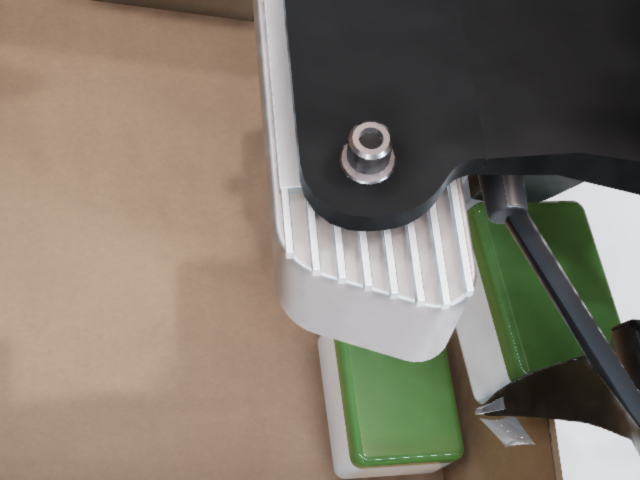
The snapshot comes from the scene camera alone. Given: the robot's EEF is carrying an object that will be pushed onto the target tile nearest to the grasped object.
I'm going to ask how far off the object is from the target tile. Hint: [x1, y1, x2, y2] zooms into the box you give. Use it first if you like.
[250, 100, 630, 480]
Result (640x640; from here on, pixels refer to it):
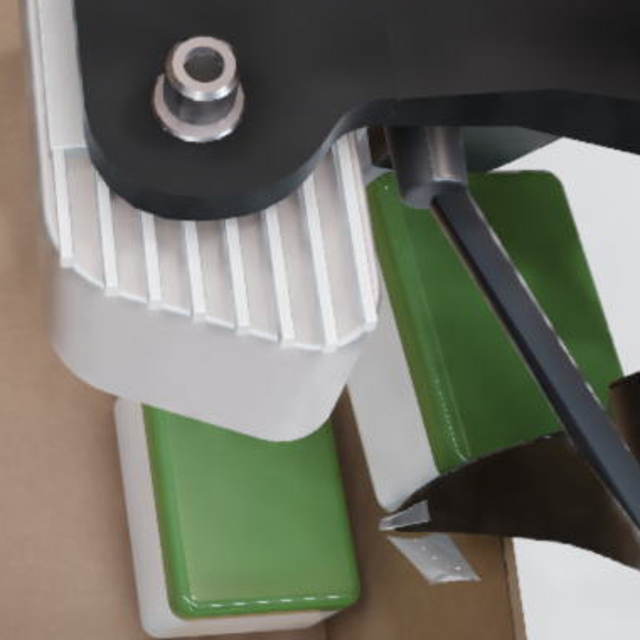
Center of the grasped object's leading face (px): (428, 363)
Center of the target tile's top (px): (255, 477)
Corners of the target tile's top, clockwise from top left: (148, 356), (322, 354), (365, 602), (182, 613)
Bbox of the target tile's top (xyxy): [148, 354, 365, 613]
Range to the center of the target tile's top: 28.9 cm
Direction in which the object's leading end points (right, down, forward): [-0.40, 0.40, 0.83]
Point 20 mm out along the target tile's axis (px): (302, 442)
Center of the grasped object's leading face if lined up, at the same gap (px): (370, 390)
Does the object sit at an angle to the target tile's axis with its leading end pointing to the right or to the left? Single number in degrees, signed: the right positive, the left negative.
-6.5
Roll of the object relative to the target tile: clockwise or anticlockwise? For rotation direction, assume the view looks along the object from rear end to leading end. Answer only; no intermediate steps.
Anticlockwise
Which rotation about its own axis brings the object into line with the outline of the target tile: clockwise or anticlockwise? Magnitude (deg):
5.5° clockwise
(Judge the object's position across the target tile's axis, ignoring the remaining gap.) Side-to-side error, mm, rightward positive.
10 mm
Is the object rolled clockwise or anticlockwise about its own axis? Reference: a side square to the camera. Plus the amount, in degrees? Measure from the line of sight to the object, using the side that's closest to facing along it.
21.0° clockwise
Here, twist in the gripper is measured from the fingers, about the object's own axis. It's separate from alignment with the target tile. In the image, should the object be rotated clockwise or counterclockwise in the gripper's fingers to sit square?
clockwise
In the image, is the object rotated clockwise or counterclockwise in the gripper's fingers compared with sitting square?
counterclockwise
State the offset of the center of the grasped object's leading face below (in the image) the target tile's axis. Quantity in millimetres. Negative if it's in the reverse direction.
-5
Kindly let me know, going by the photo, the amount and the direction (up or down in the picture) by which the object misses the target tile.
Up, 5 mm
